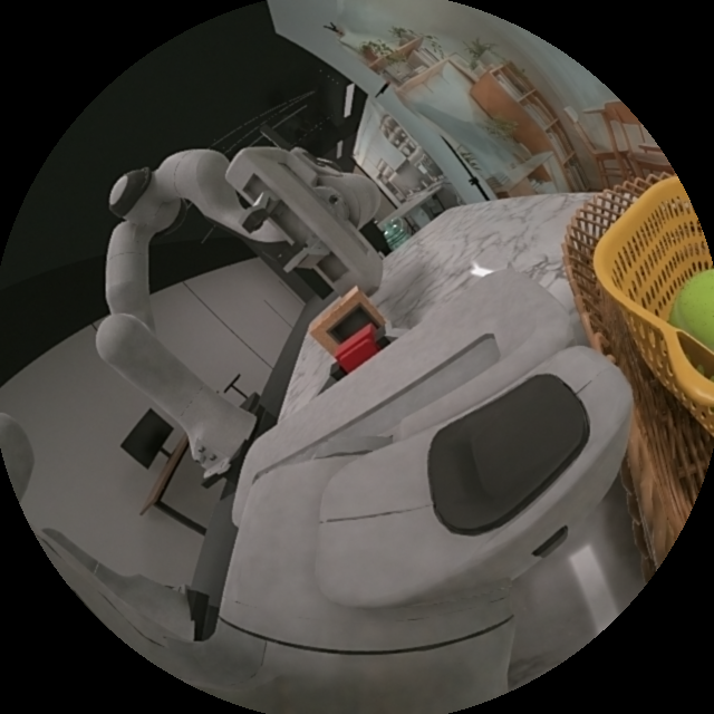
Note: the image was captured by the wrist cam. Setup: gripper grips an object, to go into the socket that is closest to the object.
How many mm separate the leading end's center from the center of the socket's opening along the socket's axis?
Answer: Can't tell exactly at this size: probably 23 to 46 mm. A closer look would help.
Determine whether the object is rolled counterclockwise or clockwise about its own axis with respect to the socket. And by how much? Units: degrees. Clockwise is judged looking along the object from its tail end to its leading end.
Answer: 2.1° clockwise
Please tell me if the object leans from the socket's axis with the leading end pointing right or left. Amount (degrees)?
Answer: 8.8° right
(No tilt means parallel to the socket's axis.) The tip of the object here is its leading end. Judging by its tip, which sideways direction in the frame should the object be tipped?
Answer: Left
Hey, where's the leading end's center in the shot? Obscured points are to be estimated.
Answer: (367, 350)
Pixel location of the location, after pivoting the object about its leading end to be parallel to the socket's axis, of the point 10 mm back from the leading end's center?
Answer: (368, 356)
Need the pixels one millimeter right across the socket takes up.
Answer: 1.2
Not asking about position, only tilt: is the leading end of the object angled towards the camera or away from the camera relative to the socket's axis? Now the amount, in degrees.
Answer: 1.9° away
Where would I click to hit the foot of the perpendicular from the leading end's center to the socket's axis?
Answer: (360, 346)
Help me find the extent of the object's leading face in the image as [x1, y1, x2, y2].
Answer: [338, 322, 396, 375]
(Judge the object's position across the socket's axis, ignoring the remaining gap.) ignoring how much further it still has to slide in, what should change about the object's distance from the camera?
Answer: make it closer
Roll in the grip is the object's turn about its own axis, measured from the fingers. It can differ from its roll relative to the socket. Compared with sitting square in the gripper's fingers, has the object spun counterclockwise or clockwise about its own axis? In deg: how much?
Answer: 2.2° clockwise
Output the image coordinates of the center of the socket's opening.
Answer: (357, 332)
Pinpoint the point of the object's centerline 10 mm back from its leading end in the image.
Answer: (366, 356)
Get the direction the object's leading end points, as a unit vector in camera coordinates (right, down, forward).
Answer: [0.10, -0.44, 0.89]
